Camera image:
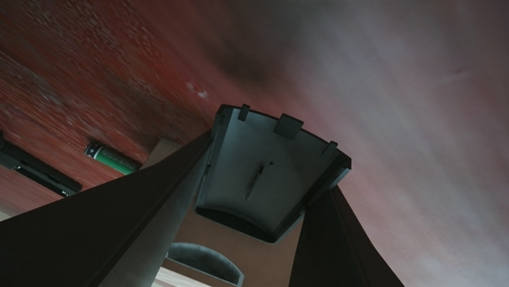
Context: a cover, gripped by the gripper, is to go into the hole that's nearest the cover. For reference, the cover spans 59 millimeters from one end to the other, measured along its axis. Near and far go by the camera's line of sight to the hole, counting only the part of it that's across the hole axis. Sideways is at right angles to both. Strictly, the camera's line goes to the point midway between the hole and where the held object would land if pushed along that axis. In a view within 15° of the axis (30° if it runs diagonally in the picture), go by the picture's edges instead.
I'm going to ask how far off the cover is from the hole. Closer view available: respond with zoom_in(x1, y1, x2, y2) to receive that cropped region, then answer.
zoom_in(110, 27, 370, 287)
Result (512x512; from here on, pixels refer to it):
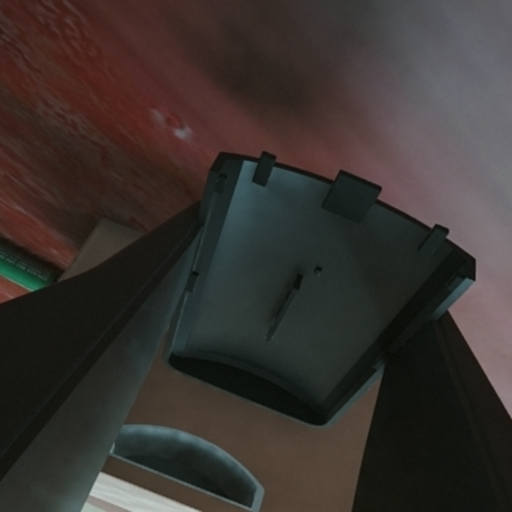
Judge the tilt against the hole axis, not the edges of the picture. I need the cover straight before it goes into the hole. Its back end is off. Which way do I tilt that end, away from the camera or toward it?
Toward the camera.
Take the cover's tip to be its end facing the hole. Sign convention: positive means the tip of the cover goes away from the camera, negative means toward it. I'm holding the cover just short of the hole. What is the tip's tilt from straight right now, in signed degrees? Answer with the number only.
-5
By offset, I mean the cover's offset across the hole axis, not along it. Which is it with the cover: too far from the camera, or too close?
Too far from the camera, 9.3 mm.
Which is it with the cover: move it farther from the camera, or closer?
Move it closer to the camera, 9.3 mm.
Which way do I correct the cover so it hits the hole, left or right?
left
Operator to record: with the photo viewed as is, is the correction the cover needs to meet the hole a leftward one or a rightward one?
Leftward
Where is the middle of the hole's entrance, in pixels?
(186, 458)
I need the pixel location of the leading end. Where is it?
(247, 384)
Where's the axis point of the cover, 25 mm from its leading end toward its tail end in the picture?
(281, 324)
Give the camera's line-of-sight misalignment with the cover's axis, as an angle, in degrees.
27
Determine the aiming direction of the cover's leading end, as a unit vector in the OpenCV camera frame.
[-0.29, 0.63, 0.73]
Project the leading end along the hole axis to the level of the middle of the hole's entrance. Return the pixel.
(219, 432)
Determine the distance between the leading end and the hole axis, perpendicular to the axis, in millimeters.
10.3
